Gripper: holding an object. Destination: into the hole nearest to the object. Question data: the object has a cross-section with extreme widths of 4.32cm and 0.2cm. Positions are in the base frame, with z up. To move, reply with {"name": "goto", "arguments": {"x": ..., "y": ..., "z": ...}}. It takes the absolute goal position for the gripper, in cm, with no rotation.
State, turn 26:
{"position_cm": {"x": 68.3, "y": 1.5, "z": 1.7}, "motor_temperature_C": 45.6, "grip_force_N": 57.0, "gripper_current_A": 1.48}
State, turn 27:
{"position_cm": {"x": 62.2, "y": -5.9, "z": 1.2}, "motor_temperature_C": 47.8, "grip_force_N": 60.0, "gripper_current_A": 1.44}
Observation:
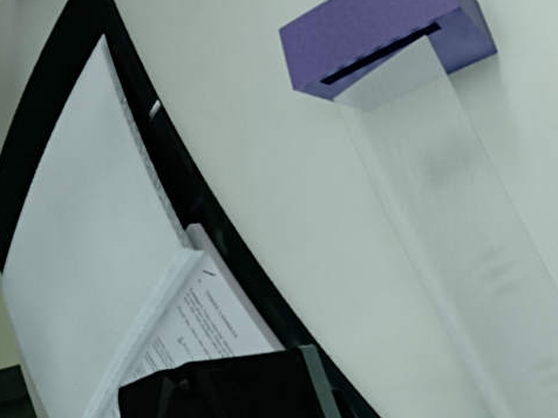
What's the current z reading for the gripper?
1.2 cm
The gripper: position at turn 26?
{"x": 68.3, "y": 1.5, "z": 1.7}
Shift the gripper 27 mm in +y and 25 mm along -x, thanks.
{"name": "goto", "arguments": {"x": 59.7, "y": -3.2, "z": 1.2}}
